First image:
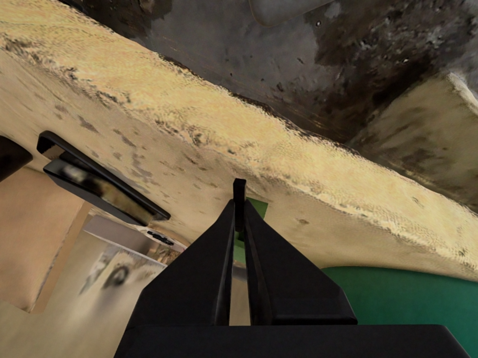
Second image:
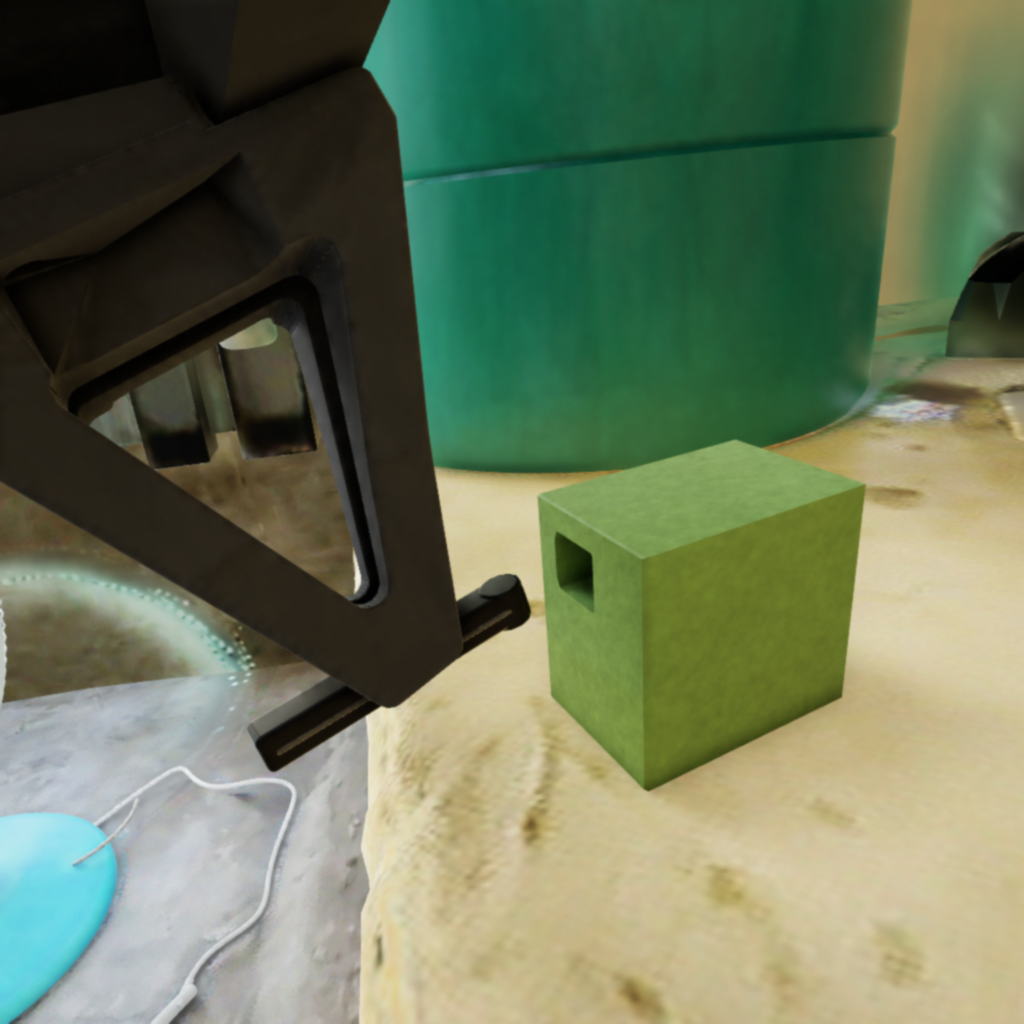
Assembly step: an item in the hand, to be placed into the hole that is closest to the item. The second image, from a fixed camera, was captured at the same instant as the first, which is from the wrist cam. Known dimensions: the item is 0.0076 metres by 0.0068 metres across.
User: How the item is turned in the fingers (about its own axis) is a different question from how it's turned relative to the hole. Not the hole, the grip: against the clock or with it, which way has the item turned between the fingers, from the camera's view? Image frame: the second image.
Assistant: with

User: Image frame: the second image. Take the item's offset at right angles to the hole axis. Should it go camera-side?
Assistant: No.

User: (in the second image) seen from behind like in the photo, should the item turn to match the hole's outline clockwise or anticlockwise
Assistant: clockwise

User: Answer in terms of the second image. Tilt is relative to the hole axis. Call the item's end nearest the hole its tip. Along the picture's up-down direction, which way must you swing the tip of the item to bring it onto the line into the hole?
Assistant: Downward

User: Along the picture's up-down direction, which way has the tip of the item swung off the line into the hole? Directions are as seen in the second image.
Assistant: Upward
